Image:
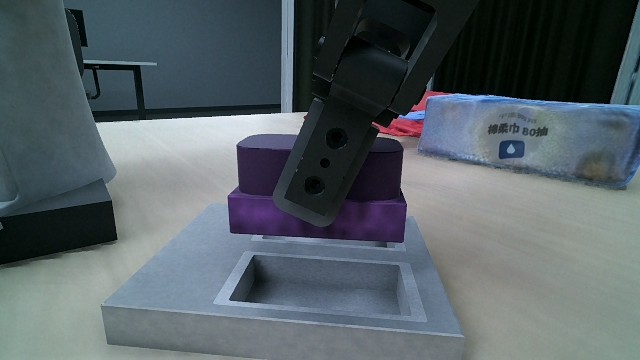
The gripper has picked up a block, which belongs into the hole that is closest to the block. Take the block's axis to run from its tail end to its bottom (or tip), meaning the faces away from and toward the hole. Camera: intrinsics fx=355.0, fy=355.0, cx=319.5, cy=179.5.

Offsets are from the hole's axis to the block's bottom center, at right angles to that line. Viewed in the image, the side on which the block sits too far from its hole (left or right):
Left
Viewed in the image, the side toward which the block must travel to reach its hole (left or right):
Right
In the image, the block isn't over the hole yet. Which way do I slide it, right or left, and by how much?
Right, 2.2 mm
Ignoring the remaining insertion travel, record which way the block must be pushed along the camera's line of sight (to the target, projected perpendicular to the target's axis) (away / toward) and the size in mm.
Toward, 7.7 mm
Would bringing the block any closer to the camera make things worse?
No
